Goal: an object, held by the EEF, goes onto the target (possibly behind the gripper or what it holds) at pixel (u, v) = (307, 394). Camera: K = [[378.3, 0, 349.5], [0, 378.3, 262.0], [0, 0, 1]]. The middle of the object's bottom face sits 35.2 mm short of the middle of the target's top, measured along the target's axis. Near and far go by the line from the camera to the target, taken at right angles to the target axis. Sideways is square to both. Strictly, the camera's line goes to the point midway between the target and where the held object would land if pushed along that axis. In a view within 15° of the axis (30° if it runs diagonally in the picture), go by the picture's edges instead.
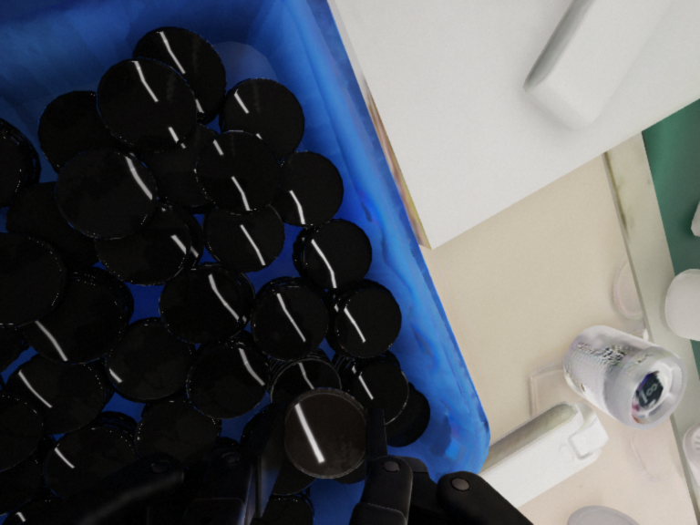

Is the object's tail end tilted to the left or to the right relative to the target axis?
left
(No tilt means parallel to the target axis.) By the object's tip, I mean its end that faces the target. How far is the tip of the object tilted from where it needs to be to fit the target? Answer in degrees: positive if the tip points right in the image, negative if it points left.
+18°
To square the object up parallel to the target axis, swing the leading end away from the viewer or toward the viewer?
toward
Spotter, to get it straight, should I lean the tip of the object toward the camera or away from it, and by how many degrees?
Toward the camera, 14°
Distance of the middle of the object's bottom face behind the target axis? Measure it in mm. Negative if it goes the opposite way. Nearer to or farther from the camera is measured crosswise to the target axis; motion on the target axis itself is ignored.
-2
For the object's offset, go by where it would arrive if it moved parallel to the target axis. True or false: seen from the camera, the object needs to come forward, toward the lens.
False
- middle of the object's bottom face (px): [326, 430]
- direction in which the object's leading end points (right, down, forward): [0.06, -0.05, 1.00]
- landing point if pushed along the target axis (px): [307, 391]
